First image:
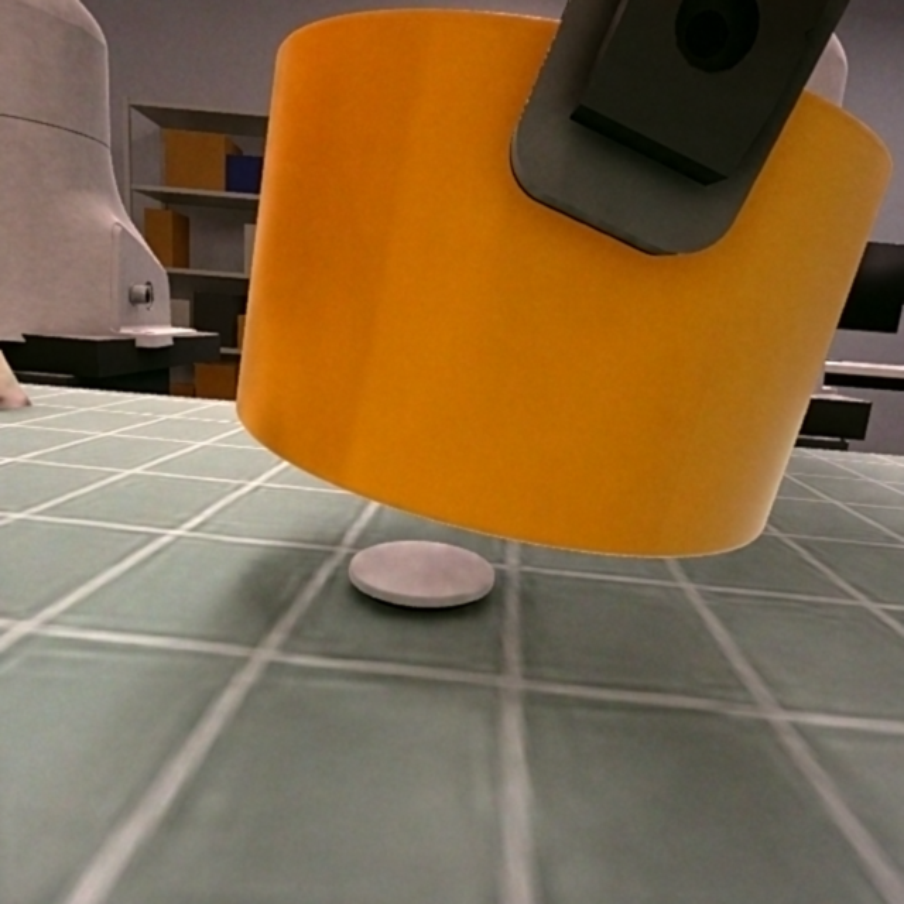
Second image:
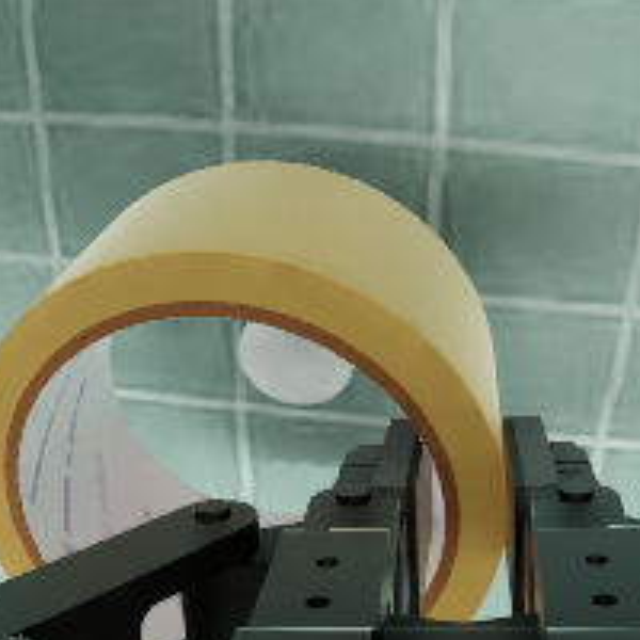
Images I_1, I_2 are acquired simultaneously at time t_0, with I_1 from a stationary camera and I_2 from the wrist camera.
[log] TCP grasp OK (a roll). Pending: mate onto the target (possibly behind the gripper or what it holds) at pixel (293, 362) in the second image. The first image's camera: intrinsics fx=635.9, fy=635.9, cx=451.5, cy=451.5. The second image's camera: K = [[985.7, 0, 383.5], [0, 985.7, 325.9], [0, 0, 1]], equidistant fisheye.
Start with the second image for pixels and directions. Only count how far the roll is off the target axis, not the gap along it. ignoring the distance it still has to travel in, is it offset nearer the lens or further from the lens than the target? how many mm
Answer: nearer the lens, 12 mm
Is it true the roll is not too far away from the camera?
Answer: Yes
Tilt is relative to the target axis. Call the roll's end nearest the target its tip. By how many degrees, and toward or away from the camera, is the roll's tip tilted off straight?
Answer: 8 degrees, away from the camera.
